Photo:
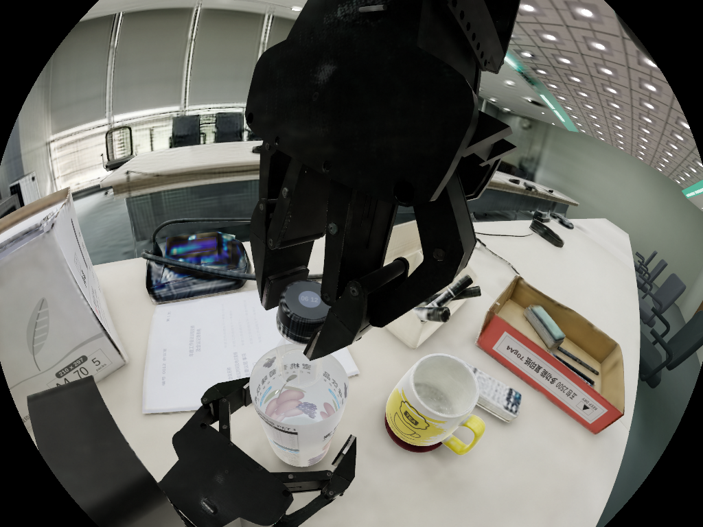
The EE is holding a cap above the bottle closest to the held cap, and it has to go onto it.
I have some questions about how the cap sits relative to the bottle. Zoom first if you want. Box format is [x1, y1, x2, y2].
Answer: [260, 270, 390, 400]
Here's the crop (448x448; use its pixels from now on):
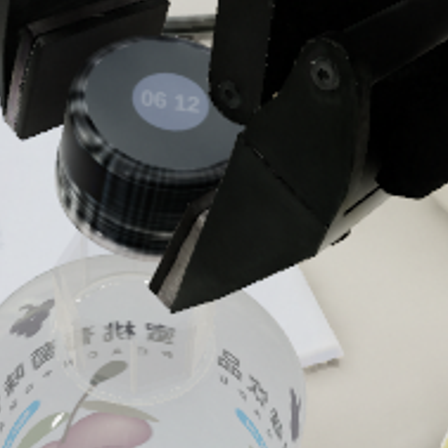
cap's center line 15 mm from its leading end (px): (165, 124)
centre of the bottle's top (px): (135, 274)
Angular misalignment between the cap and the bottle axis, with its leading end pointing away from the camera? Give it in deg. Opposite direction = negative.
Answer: 5
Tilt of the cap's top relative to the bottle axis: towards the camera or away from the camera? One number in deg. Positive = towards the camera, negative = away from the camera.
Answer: 5
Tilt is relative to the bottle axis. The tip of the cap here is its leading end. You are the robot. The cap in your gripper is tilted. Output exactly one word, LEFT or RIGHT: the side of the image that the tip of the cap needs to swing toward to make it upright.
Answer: RIGHT
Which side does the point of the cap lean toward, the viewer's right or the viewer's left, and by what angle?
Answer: The viewer's left, 6°
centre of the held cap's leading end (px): (151, 183)
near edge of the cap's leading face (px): (148, 265)
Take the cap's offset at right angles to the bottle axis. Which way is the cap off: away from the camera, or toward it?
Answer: away
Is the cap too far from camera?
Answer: Yes
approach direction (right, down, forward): [-0.15, 0.83, 0.54]
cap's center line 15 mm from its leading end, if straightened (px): (154, 117)
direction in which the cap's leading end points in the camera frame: [-0.27, 0.76, 0.59]
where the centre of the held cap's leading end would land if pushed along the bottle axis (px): (150, 207)
